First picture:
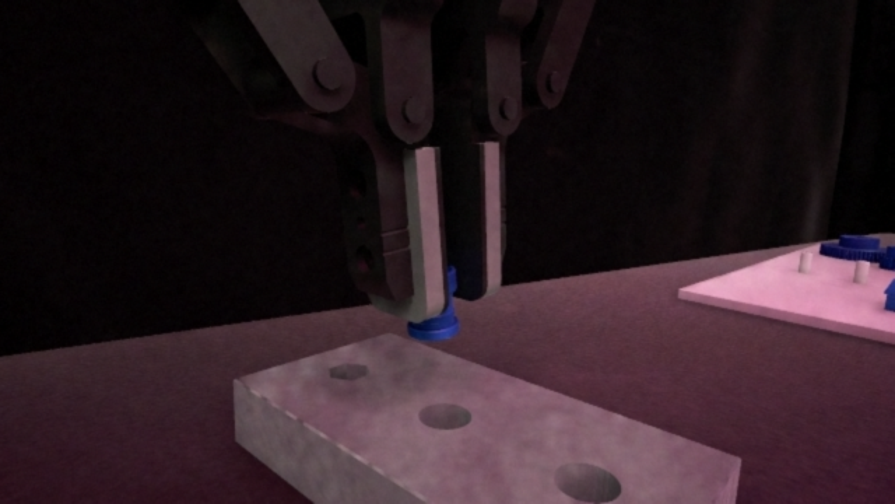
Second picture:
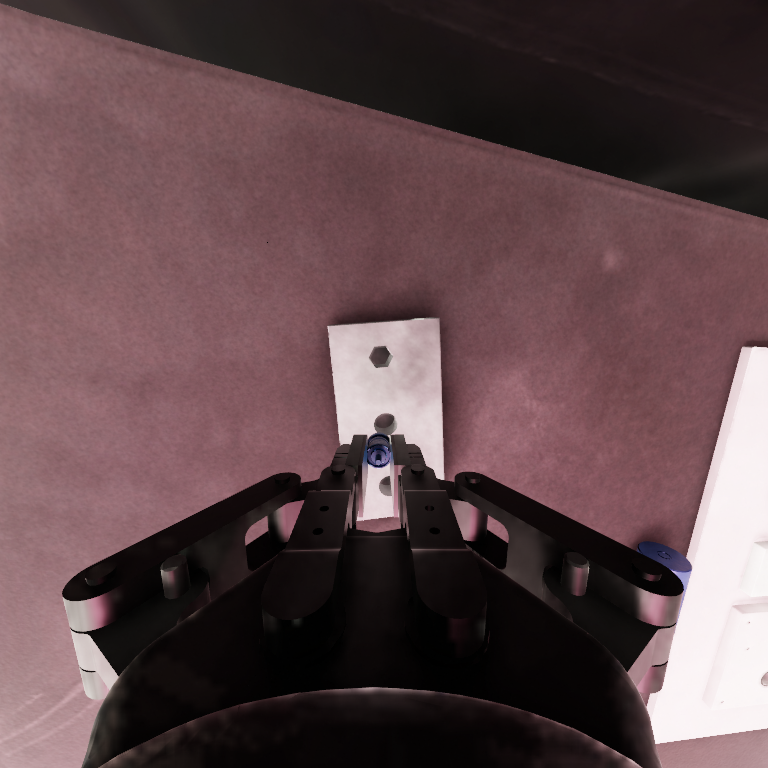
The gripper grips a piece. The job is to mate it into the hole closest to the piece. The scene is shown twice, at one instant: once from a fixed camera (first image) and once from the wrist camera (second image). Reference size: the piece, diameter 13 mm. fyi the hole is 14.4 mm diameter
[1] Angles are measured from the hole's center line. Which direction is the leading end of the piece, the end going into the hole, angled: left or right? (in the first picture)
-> right
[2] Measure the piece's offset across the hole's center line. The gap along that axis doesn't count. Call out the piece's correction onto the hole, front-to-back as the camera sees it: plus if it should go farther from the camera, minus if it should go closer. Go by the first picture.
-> +5.6 mm
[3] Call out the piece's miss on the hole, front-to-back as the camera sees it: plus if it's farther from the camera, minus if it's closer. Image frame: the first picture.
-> -5.6 mm
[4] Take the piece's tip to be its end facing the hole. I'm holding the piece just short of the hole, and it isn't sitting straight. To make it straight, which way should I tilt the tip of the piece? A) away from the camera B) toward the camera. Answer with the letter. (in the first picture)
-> B
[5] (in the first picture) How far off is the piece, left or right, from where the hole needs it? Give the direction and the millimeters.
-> 3.6 mm left
